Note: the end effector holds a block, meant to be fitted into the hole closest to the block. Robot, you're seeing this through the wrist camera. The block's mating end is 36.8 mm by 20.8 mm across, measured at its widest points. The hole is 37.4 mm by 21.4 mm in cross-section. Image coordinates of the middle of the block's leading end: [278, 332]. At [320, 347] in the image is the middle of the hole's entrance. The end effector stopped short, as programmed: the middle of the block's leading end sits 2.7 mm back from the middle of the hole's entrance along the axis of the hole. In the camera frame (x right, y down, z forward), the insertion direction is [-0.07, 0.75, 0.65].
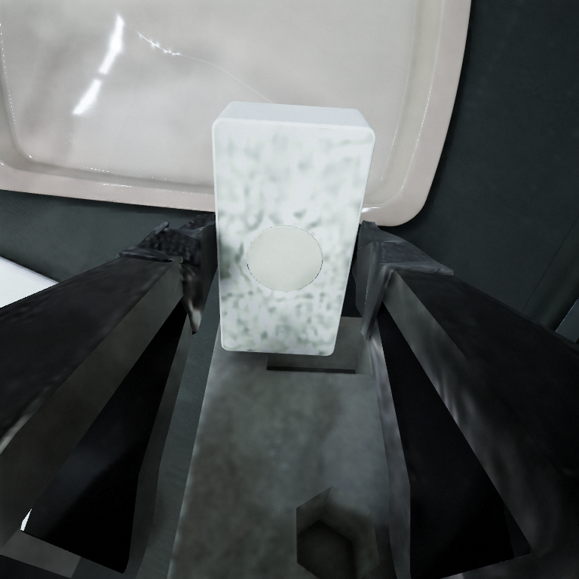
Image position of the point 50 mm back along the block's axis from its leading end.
[286, 196]
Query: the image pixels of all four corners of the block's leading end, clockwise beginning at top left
[231, 310], [327, 315], [332, 357], [222, 351]
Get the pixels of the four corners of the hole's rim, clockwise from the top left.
[268, 322], [368, 327], [378, 375], [265, 370]
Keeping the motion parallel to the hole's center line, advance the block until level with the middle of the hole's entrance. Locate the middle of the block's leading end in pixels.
[278, 337]
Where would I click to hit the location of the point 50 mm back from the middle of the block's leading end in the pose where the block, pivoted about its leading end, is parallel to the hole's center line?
[288, 202]
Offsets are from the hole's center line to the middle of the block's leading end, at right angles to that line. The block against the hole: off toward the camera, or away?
away
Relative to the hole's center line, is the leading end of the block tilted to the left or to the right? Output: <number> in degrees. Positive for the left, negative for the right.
-1.0
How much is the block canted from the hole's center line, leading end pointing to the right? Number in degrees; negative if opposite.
+1.0
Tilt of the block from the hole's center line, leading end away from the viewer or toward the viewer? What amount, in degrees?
toward, 4.2°
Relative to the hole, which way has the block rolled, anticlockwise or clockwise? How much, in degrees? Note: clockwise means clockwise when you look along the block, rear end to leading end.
clockwise, 1.2°
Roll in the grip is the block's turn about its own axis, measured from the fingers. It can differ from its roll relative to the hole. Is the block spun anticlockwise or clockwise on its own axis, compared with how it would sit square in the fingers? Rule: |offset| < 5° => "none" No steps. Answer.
none
